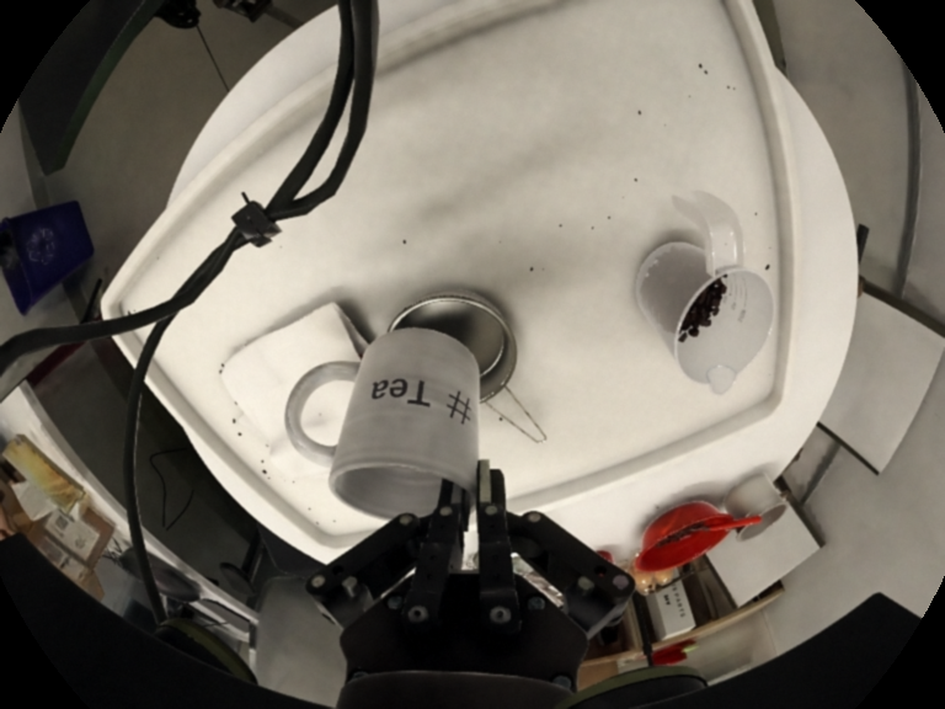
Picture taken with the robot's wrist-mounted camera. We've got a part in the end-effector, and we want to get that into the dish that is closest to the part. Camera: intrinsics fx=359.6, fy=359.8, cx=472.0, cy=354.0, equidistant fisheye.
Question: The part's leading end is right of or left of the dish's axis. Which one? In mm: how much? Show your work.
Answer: Leading end at [420, 372], dish at [449, 358]
Gap along the axis ≈ 16.2 mm
Pushed straight in, it lands at [422, 359]
Its miss has a component of 26.6 px left
Scale that way ≈ 1.37 px/mm
Offset = 26.6 / 1.37 = 19.4 mm
Answer: Left, 19.4 mm
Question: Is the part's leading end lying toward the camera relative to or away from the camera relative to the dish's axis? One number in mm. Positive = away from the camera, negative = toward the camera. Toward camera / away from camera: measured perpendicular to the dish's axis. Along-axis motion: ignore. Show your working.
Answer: Leading end at [420, 372], dish at [449, 358]
Gap along the axis ≈ 16.2 mm
Pushed straight in, it lands at [422, 359]
Its miss has a component of 4.6 px away from the camera
Scale that way ≈ 1.15 px/mm
Offset = 4.6 / 1.15 = 4.0 mm
Answer: 4.0
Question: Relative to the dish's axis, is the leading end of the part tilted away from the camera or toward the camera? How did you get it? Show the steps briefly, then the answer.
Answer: If it were straight, the part would be seen about 36° from end-on
It's seen about 47° from end-on
Its back end leans 47 - 36 = 11° away from the camera, so its leading end points toward the camera
Answer: Toward
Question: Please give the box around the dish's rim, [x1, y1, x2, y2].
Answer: [388, 301, 510, 405]
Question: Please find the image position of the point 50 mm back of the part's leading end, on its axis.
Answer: [411, 432]
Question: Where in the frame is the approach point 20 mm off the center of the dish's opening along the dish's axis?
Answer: [448, 374]
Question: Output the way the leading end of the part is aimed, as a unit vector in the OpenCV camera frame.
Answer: [0.01, -0.69, 0.72]
